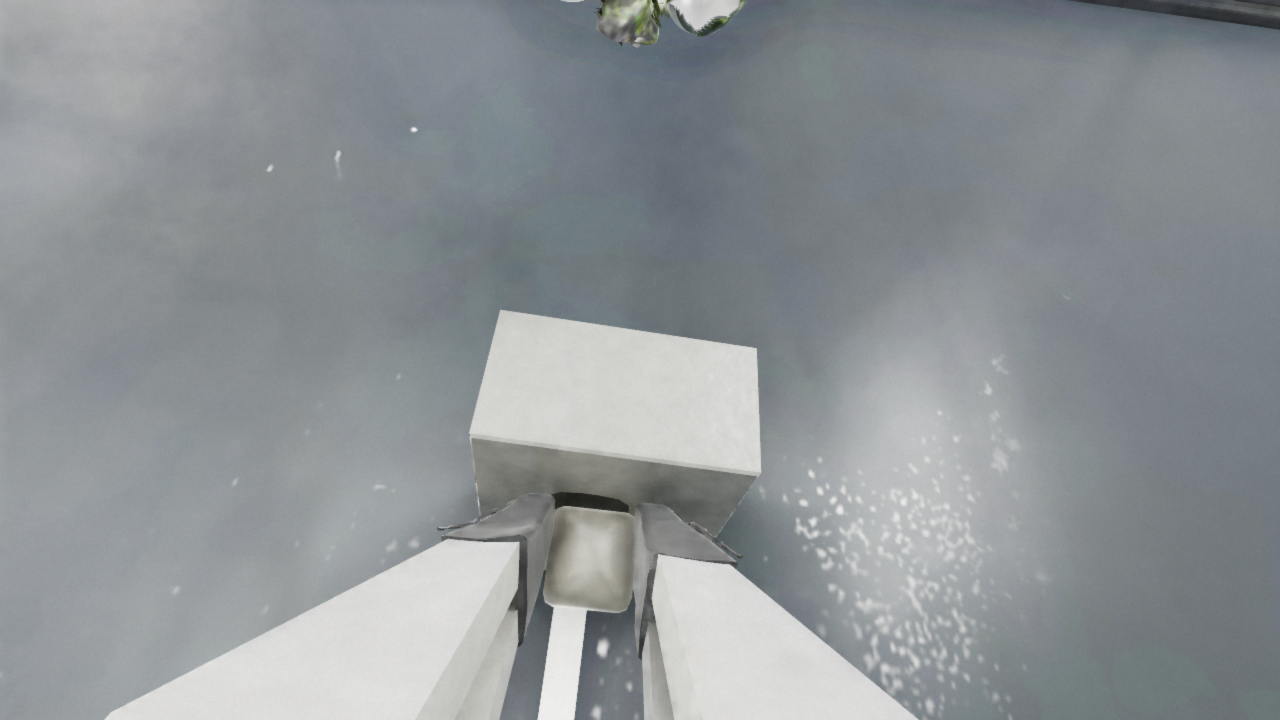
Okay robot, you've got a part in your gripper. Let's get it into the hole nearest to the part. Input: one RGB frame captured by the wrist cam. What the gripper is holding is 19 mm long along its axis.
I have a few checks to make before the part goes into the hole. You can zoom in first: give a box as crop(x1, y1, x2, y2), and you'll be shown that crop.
crop(510, 470, 680, 640)
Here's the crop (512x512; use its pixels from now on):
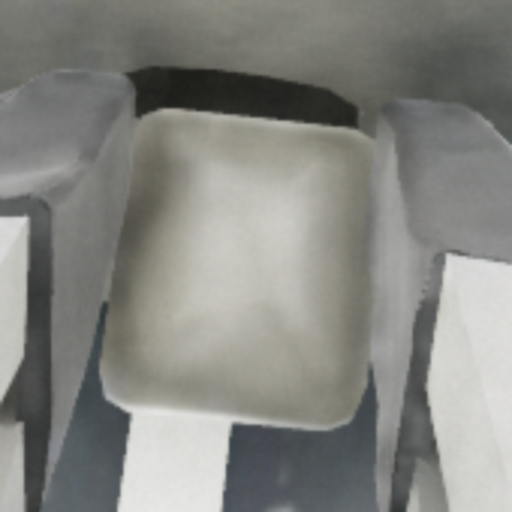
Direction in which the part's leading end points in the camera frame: [0.06, -0.84, 0.54]
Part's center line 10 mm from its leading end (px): [243, 271]
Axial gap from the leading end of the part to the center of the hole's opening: 1.4 mm

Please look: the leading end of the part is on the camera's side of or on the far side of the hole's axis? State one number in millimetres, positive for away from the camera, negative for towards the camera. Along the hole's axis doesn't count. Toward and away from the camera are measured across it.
-0.3

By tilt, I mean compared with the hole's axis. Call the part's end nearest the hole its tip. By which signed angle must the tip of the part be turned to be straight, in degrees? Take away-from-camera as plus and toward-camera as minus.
+3°
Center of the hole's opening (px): [233, 107]
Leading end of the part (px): [258, 127]
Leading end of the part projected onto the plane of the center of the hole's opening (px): [260, 109]
